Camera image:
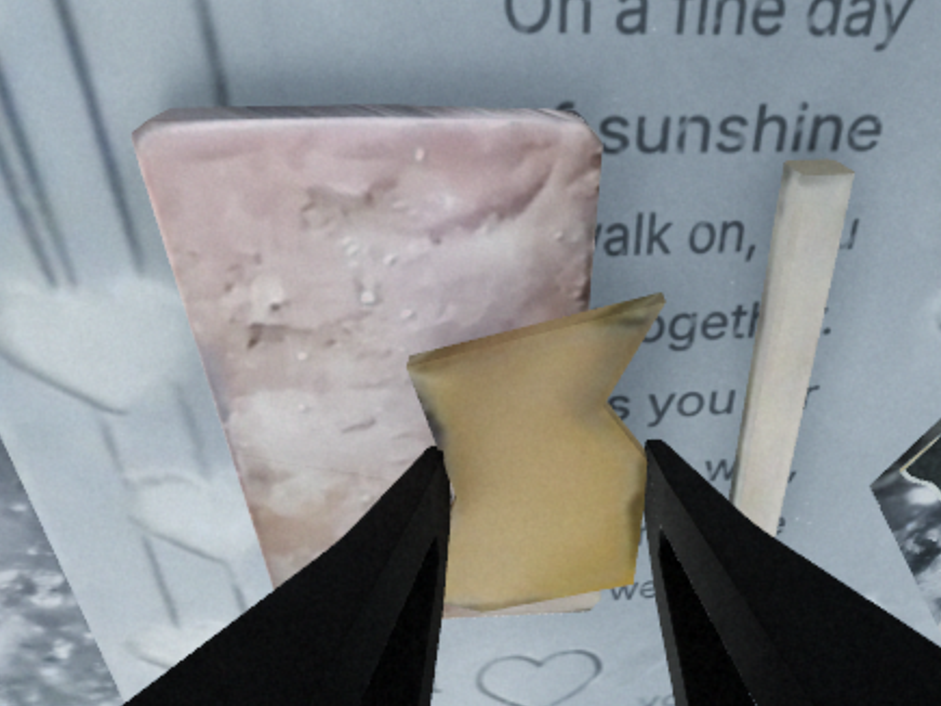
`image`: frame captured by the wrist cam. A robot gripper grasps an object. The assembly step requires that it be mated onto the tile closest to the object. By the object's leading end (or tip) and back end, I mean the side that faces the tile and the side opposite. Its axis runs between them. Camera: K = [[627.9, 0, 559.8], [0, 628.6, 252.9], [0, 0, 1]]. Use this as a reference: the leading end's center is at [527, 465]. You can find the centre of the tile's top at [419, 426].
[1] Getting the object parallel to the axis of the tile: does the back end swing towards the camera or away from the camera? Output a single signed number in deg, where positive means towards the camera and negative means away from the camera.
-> 1
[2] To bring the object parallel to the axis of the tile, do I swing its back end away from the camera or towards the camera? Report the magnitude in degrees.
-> towards, 1°
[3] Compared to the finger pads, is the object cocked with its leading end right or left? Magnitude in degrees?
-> Can't tell exactly from this view: probably between 6° left and 24° right. A closer look or another angle would help.
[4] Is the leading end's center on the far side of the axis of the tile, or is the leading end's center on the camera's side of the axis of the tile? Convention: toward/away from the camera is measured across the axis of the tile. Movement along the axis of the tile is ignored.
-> far side
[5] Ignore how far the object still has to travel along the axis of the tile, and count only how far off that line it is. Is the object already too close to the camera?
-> No
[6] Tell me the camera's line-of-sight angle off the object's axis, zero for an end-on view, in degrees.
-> 45°
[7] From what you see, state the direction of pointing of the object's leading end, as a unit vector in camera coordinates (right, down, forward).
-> [-0.04, -0.44, 0.90]
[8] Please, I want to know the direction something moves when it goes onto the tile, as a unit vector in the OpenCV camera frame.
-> [-0.11, -0.43, 0.89]
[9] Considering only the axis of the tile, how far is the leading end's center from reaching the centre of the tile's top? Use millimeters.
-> 6 mm
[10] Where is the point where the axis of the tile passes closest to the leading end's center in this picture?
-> [416, 449]
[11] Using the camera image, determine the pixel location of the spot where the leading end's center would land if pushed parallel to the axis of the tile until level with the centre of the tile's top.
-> [525, 443]
